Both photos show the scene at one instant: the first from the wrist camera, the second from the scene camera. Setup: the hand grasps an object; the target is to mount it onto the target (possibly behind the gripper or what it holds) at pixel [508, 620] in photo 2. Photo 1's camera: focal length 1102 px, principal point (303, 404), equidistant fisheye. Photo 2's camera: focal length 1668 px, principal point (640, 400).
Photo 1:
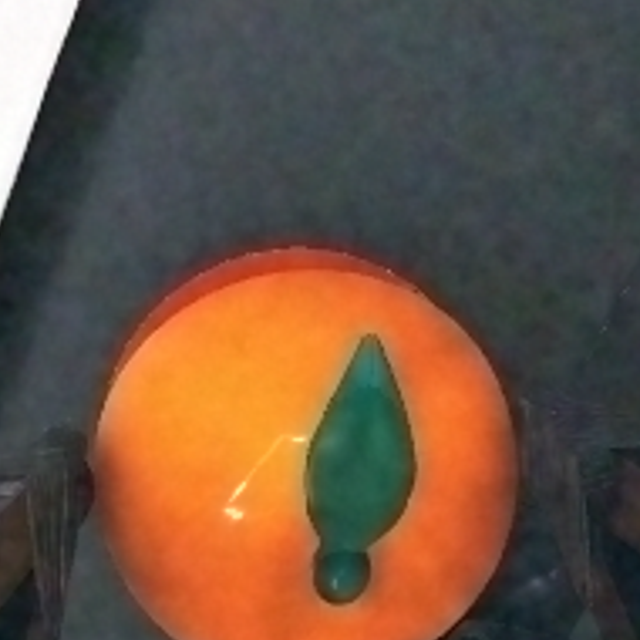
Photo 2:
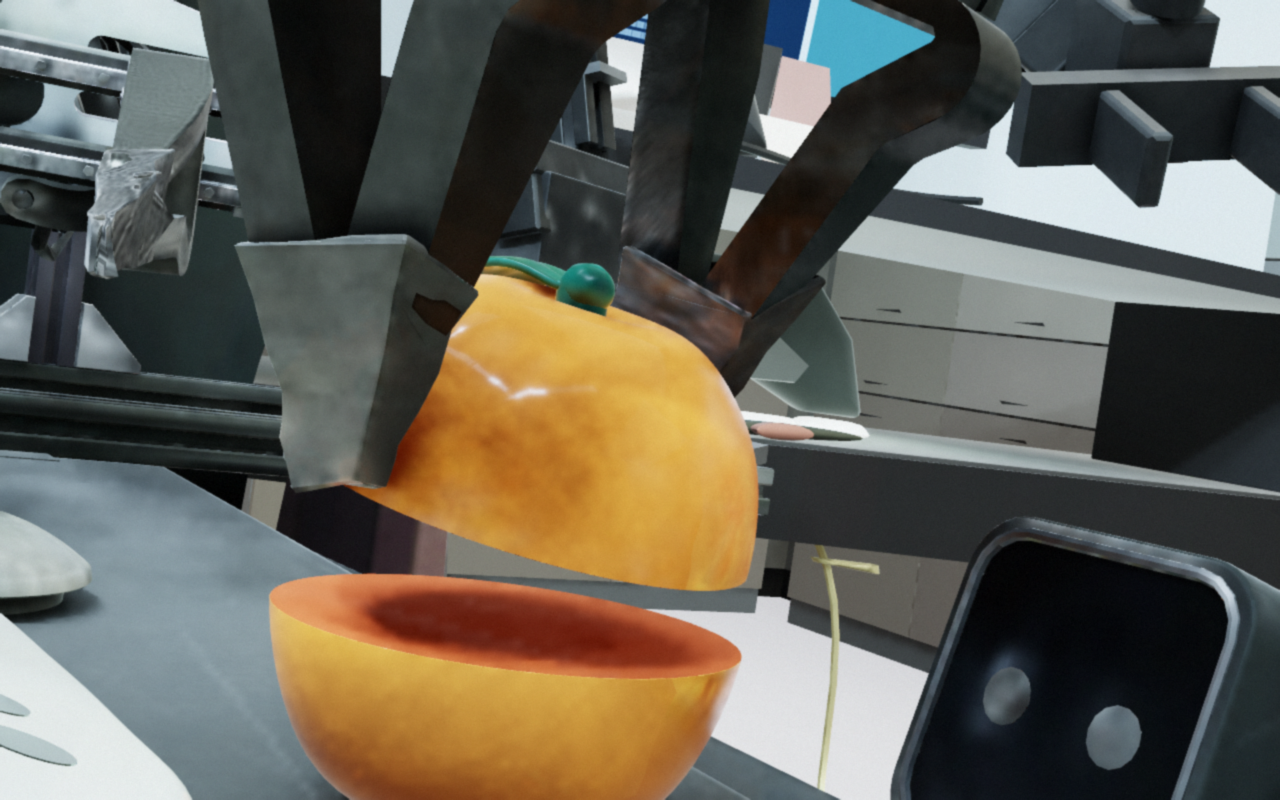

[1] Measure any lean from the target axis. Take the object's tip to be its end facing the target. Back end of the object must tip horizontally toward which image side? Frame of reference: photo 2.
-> Left

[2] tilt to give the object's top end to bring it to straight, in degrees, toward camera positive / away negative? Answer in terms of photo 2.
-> -5°

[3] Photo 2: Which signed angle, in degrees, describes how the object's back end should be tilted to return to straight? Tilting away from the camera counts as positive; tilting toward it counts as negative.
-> +5°
